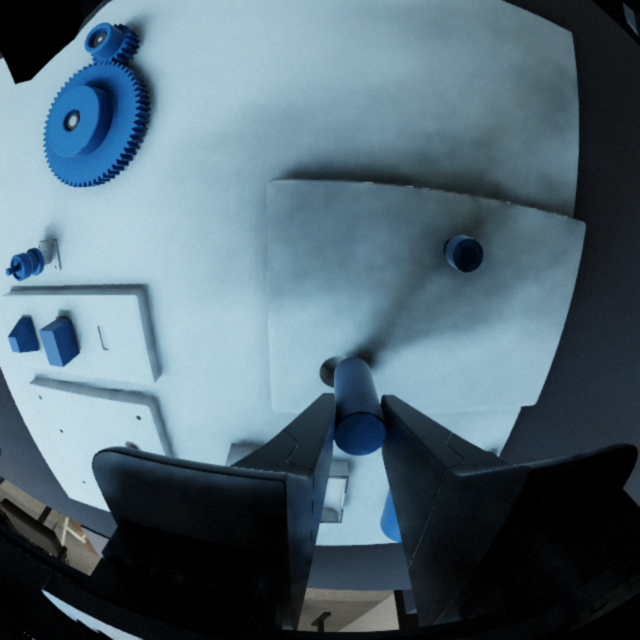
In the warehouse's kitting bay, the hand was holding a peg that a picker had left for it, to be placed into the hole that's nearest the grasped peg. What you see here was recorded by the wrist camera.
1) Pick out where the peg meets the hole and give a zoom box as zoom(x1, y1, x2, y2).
zoom(260, 310, 450, 500)
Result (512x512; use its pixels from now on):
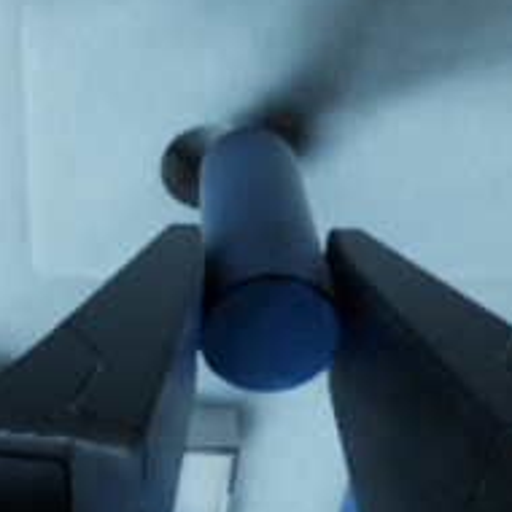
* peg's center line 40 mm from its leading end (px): (265, 297)
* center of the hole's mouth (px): (211, 169)
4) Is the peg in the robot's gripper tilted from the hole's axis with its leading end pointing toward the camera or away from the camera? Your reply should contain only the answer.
away
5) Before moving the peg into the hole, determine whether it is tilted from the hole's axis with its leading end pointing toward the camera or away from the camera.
away
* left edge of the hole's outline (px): (161, 175)
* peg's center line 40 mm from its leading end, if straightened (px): (277, 342)
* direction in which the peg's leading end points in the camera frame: [0.04, -0.22, 0.98]
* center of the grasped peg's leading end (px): (249, 172)
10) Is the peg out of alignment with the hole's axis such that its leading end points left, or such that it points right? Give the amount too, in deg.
right, 1 degree
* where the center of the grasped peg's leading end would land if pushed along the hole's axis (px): (247, 161)
